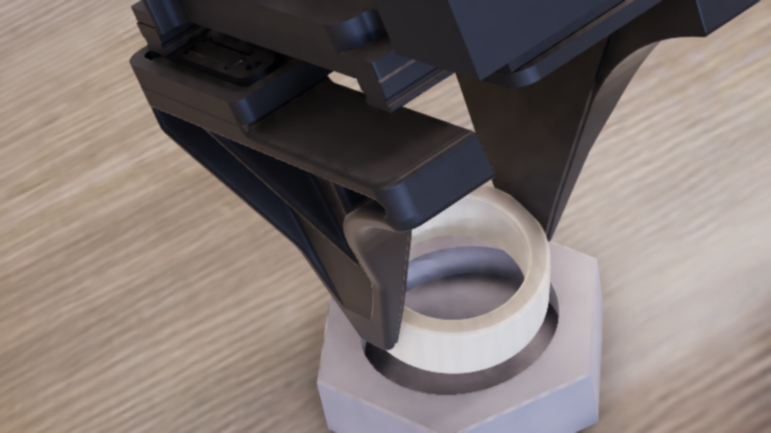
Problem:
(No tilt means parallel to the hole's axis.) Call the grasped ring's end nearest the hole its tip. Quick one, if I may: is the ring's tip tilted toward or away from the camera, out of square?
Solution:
Away

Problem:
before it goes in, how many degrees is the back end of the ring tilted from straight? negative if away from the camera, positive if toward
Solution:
+9.7°

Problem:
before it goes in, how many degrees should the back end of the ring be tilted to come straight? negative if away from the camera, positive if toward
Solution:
-9.7°

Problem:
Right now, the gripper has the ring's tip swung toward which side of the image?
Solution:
Left

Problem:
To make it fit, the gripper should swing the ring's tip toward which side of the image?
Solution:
Right

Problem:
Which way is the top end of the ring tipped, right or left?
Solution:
It's tipped right.
